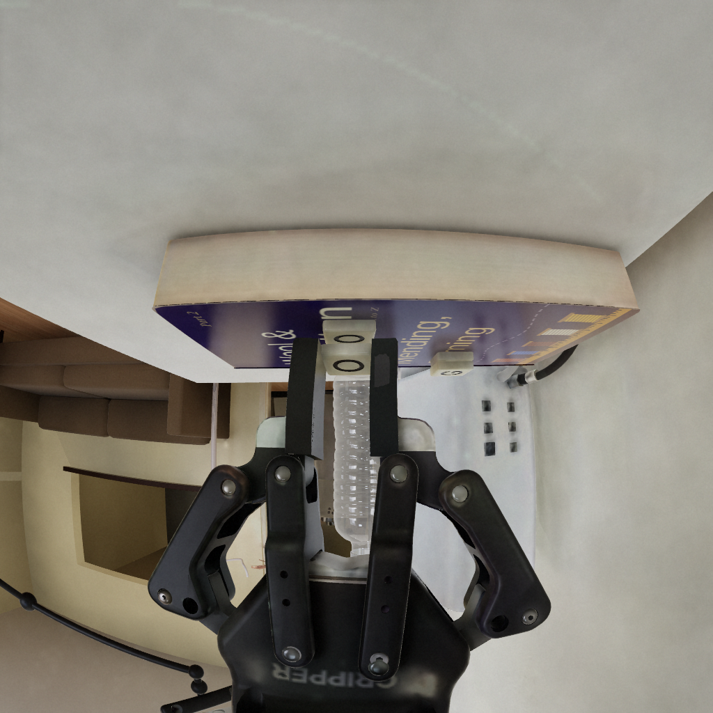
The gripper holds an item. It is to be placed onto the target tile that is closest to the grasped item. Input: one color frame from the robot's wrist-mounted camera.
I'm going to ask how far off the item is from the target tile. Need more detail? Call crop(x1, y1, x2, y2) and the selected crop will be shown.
crop(300, 310, 400, 410)
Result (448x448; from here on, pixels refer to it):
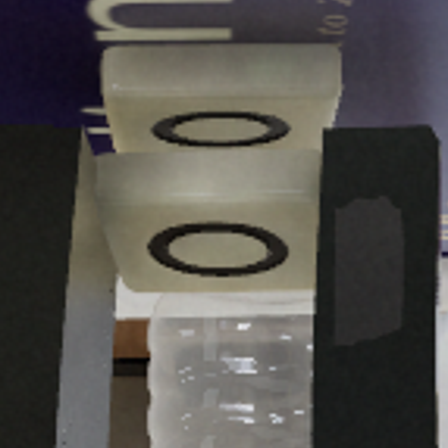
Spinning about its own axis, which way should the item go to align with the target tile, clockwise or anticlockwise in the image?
It should go clockwise.
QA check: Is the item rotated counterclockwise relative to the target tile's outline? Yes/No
Yes
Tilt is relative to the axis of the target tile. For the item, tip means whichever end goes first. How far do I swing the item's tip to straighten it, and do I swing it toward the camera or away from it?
12°, toward the camera
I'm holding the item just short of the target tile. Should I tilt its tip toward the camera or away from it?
Toward the camera.
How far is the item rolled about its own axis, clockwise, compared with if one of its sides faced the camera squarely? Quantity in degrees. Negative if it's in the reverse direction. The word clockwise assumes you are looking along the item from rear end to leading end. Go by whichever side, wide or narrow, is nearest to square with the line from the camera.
-8
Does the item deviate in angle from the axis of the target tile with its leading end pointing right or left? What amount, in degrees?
Right, 3°
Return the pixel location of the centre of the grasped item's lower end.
(221, 203)
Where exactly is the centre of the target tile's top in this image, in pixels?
(221, 129)
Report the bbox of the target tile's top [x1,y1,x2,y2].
[99, 93, 345, 161]
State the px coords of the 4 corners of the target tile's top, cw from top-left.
(99, 95), (345, 93), (327, 159), (113, 161)
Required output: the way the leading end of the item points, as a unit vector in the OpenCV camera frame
[0.03, -0.90, 0.44]
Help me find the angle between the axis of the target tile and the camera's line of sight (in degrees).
73°
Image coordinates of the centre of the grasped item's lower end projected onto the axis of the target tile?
(222, 203)
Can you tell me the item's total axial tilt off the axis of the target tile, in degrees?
13°
